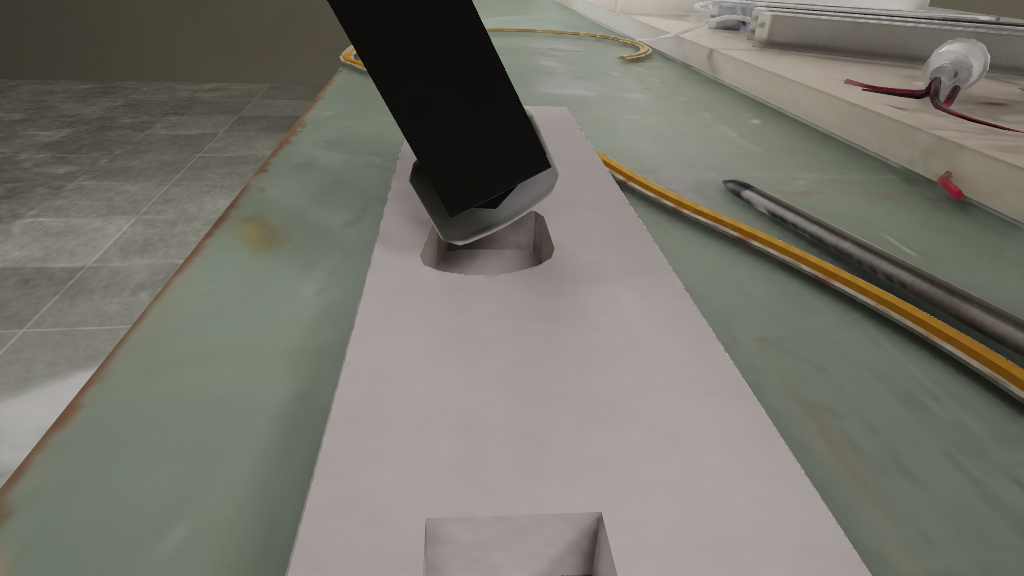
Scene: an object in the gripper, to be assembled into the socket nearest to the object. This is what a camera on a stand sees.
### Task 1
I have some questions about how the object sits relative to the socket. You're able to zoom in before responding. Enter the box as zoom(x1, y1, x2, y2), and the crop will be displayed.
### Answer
zoom(370, 130, 630, 390)
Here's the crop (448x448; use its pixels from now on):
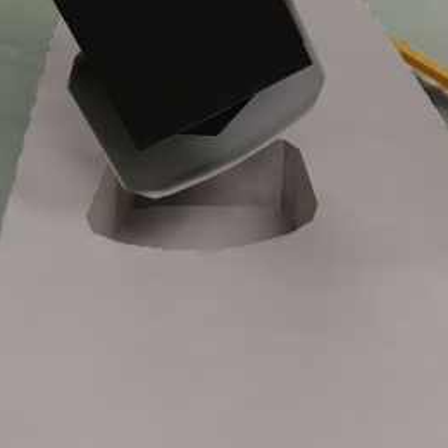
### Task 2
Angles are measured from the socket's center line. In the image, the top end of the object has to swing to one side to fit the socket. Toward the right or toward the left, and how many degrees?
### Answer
Toward the right, 29.0°
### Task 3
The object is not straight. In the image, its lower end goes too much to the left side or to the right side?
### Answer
right
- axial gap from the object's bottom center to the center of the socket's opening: 6.4 mm
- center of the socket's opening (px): (201, 186)
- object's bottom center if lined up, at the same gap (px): (203, 128)
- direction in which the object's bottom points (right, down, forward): [0.46, 0.83, 0.31]
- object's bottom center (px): (231, 137)
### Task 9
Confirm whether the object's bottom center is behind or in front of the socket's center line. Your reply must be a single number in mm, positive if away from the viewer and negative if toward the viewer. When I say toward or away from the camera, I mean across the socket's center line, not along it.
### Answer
-2.1
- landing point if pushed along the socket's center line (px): (229, 195)
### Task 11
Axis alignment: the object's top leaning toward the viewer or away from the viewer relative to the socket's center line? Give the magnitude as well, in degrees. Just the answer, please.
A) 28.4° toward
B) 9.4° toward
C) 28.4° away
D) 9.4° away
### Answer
D
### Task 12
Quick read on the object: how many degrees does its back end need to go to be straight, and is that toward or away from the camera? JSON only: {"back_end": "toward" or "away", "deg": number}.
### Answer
{"back_end": "toward", "deg": 9.4}
